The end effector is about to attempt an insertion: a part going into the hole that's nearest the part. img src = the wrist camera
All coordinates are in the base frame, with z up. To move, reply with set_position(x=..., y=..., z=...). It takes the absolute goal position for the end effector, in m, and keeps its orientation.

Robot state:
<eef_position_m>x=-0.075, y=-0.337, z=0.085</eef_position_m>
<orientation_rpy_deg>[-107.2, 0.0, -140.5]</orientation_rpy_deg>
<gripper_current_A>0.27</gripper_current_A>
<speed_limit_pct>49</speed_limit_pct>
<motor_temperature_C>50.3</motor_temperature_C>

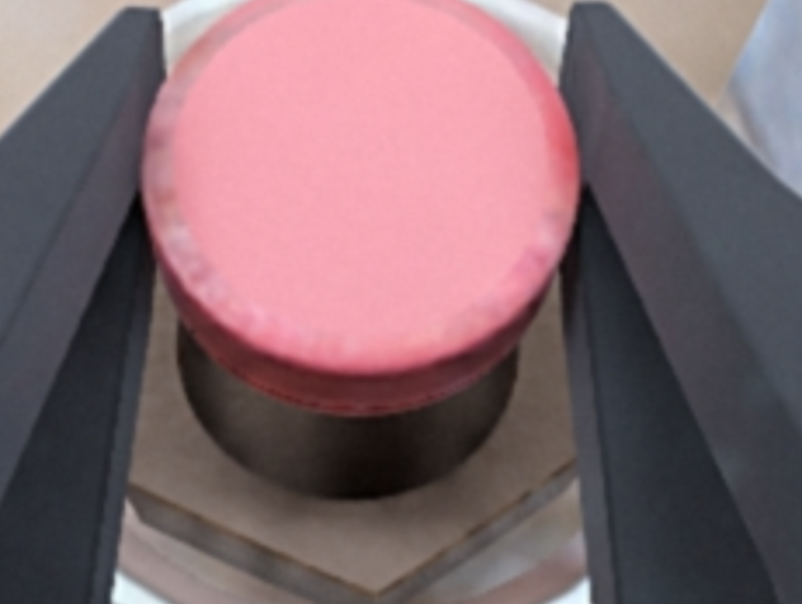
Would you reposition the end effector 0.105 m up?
set_position(x=-0.075, y=-0.337, z=0.190)

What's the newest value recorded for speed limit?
49%
